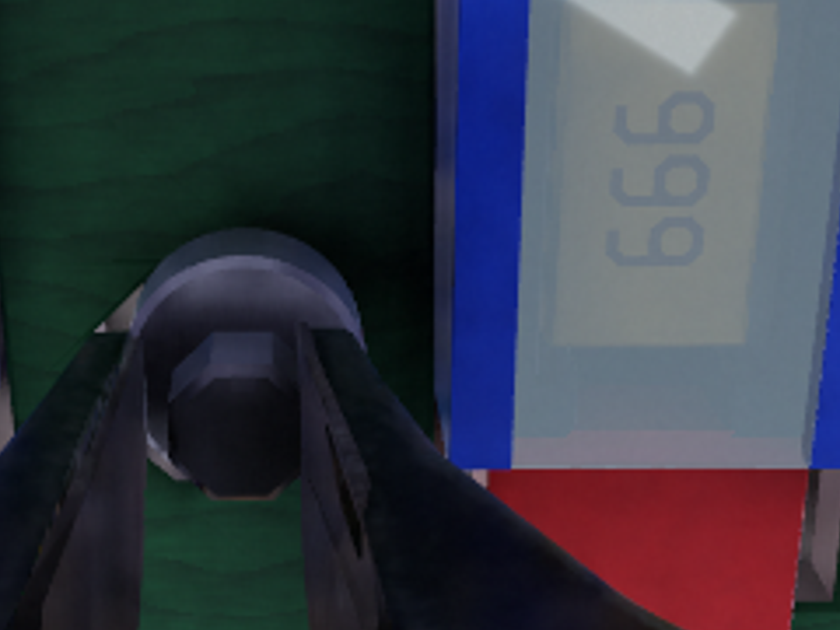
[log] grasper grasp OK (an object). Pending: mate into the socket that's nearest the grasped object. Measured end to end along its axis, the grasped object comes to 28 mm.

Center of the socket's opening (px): (218, 378)
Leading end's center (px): (246, 336)
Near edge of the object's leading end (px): (256, 226)
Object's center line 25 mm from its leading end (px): (242, 424)
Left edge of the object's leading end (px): (131, 325)
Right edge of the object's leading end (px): (360, 346)
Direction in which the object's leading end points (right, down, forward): [0.03, -0.22, 0.97]
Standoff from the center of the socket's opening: 0.50 cm
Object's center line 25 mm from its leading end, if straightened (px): (237, 452)
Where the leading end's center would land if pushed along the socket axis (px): (247, 316)

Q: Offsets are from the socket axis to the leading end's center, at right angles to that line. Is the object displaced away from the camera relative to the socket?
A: No

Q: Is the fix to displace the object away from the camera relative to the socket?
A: Yes

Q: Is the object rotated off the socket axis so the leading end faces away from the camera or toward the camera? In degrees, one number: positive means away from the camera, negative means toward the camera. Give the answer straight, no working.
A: 7

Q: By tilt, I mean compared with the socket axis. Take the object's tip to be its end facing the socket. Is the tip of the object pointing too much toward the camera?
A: No

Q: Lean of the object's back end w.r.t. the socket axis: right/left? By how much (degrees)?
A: 0°

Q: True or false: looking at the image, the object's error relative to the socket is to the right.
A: True

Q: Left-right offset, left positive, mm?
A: -2.7 mm
